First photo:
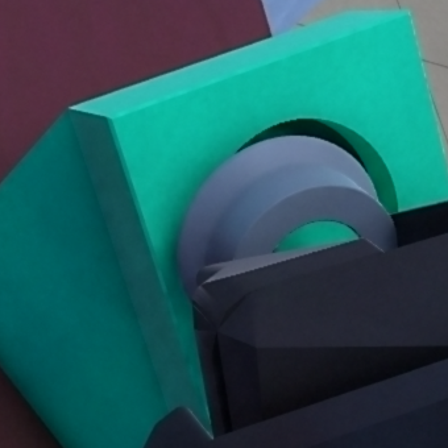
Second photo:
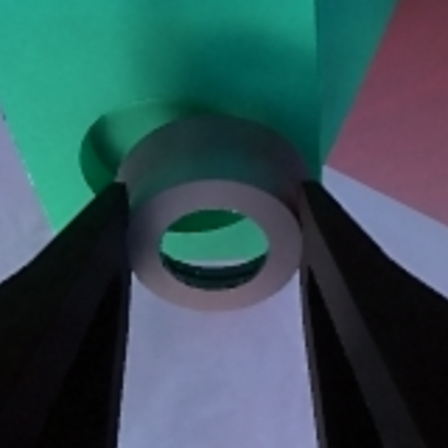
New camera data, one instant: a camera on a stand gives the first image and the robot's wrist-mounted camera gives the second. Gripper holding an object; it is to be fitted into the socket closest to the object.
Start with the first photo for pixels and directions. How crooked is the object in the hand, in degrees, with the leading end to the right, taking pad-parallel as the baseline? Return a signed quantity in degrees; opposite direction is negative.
0
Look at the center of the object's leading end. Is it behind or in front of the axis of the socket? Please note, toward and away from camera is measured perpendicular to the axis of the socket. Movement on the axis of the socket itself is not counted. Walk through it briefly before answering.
The first photo: leading end at [280, 239], socket at [305, 225]
The second photo: leading end at [214, 199], socket at [175, 172]
Let g be the gap along the axis, d the offset away from the first photo's camera, and s the offset downward in the first photo
s ≈ 3.8 mm
In the first photo it looks -3.4 mm out along the axis: 0.46 g + 0.89 d - 0.02 s = -3.4
In the second photo it looks 4.2 mm out along the axis: 0.74 g - 0.27 d - 0.62 s = 4.2
Solving: g = 6.3 mm, d = -7.0 mm
=> in front
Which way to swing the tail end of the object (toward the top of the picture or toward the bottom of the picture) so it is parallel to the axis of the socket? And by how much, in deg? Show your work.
Leading end at [280, 239]
10 mm back along its center line: [304, 262]
If it were straight, that would be at [305, 249]
The difference has a component of 12.8 px toward the bottom of the picture
At about 5.99 px/mm, that's 12.8 / 5.99 = 2.1 mm
Its tail end leans asin(2.1 / 10) = 12° that way, so its leading end points toward the top of the picture
=> 12 deg up
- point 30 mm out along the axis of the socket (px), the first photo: [388, 252]
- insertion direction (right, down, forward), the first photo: [-0.43, -0.14, 0.89]
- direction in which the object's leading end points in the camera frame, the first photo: [-0.40, -0.36, 0.84]
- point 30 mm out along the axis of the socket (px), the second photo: [158, 300]
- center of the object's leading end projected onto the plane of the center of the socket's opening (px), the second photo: [216, 175]
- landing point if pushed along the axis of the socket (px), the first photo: [265, 234]
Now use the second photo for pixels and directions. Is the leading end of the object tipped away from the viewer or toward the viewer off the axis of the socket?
away
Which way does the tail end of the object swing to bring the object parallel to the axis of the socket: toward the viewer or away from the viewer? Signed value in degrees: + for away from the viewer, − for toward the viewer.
13
